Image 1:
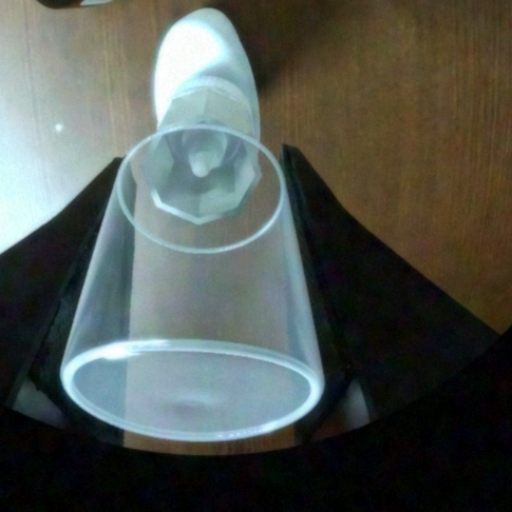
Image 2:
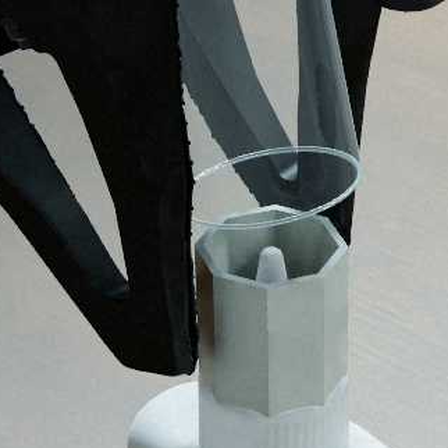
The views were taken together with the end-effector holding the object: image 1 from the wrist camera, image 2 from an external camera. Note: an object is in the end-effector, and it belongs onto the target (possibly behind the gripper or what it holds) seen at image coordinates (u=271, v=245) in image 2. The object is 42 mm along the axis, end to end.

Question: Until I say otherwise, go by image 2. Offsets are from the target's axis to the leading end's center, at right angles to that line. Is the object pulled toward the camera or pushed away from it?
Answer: pulled
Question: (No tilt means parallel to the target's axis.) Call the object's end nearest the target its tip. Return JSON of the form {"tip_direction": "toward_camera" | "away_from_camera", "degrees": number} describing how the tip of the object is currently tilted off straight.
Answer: {"tip_direction": "toward_camera", "degrees": 8.7}
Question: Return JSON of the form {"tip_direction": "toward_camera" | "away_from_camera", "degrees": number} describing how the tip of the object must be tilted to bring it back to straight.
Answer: {"tip_direction": "away_from_camera", "degrees": 8.7}
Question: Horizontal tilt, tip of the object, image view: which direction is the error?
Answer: Right
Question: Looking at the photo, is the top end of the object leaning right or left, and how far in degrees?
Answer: Left, 9.6°
